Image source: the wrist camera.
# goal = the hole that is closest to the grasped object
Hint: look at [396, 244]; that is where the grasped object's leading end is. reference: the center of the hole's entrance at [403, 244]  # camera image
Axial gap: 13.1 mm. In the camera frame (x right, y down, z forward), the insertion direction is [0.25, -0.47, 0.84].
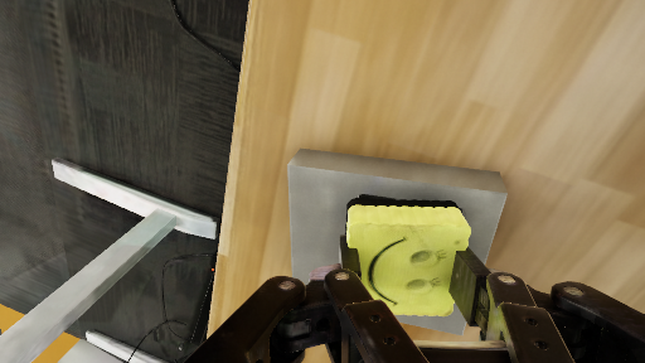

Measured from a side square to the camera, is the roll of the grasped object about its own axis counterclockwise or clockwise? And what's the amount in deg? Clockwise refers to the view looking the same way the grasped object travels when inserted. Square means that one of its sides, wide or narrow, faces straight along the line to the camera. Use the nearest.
Clockwise, 18°
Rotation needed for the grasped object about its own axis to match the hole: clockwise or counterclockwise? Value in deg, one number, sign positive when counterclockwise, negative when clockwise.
0
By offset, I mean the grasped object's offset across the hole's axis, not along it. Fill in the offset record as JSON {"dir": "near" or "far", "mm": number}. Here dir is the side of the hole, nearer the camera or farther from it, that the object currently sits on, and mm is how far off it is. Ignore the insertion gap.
{"dir": "near", "mm": 9.5}
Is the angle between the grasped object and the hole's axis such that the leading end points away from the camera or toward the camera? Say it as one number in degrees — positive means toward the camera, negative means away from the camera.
-3
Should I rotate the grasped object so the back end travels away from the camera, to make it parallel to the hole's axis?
Yes
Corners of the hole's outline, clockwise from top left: [355, 192], [468, 208], [447, 292], [349, 273]
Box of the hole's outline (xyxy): [349, 192, 468, 292]
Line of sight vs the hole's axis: 38°
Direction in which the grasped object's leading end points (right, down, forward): [0.03, -0.43, 0.90]
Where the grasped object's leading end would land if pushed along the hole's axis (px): [398, 229]
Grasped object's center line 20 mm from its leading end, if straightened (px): [393, 273]
